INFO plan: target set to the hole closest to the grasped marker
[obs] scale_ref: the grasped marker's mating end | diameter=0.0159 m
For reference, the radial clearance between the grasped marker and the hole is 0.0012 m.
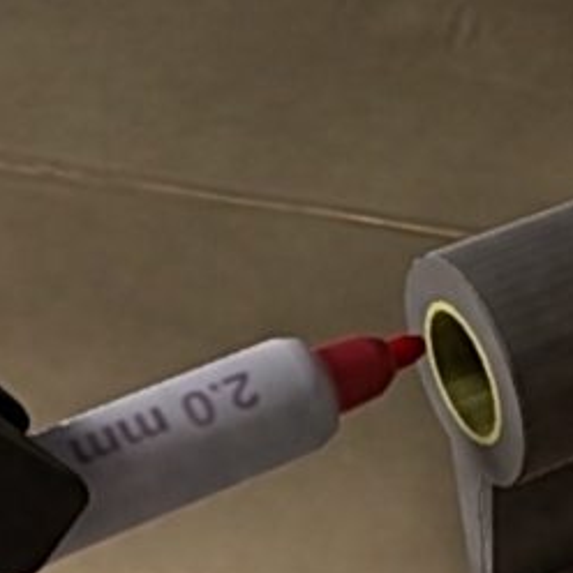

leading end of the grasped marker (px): x=426, y=342
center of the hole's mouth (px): x=462, y=374
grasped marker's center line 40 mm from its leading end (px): x=154, y=452
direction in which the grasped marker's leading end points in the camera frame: [0.86, -0.39, 0.34]
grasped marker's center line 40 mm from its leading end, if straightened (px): x=152, y=446
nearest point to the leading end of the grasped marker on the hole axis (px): x=451, y=378
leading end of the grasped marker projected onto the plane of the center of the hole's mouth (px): x=436, y=338
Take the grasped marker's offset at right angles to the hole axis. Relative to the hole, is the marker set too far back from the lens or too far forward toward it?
Too far back from the lens, 4.4 mm.
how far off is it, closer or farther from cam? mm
farther, 4.4 mm
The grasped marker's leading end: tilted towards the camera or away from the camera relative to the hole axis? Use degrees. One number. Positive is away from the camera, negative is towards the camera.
-1
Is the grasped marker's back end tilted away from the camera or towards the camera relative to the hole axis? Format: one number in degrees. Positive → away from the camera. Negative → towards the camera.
1
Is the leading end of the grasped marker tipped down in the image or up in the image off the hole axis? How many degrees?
up, 1 degree
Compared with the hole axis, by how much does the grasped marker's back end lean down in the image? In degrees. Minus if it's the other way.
1
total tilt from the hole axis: 1 degree
